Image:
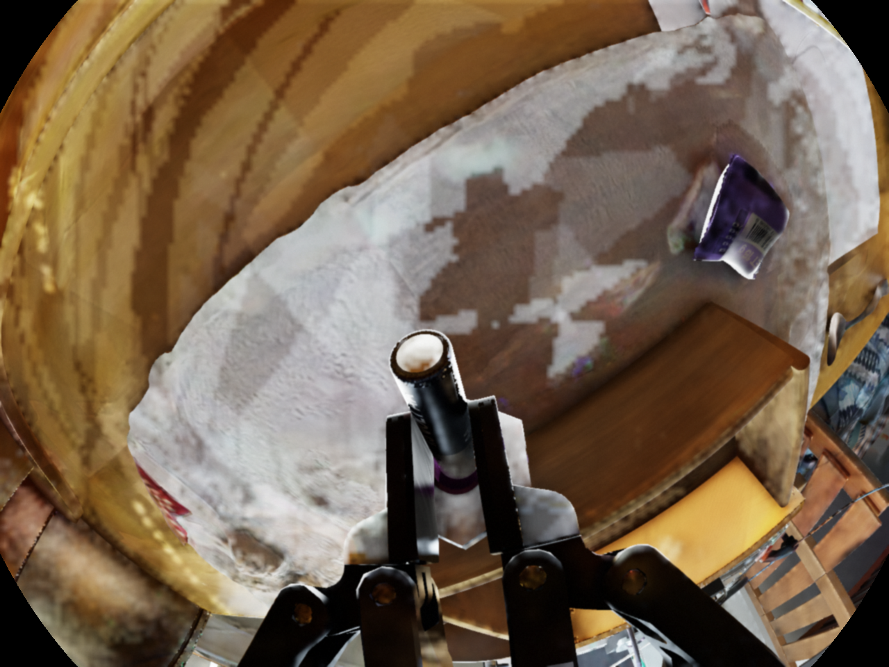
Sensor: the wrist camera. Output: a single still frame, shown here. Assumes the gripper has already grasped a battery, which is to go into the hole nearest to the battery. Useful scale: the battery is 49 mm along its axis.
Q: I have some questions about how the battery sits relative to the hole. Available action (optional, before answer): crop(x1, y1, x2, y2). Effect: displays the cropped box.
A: crop(340, 340, 530, 530)
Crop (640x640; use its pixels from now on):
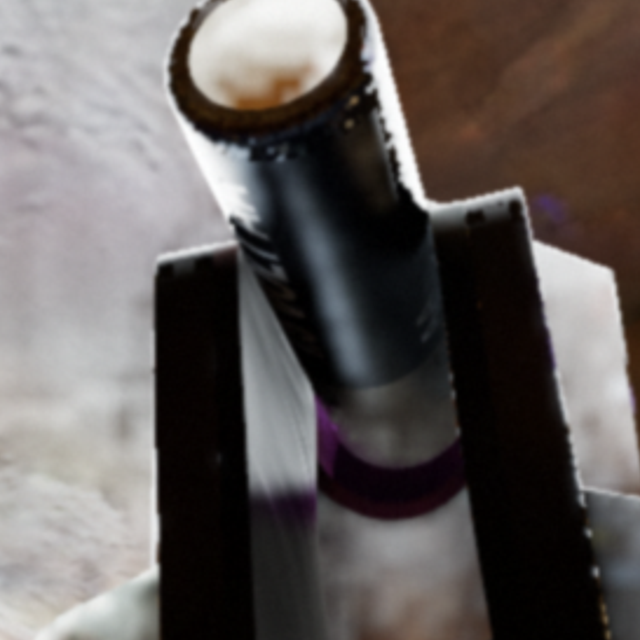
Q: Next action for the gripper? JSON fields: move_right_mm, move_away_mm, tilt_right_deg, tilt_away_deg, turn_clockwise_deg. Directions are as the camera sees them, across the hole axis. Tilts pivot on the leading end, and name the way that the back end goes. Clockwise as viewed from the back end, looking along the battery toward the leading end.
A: {"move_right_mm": -1.4, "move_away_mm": -0.8, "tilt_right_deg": 3, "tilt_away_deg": -9, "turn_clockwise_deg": 0}
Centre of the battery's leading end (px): (404,405)
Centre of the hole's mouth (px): (391,420)
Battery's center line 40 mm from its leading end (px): (321,142)
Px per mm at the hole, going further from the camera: 10.1
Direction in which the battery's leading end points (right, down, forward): [0.17, 0.72, 0.68]
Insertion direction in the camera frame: [0.09, 0.61, 0.79]
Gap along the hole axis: 2 mm
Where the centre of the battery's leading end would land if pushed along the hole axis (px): (405,409)
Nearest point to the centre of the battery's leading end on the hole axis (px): (390,416)
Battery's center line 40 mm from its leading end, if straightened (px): (371,220)
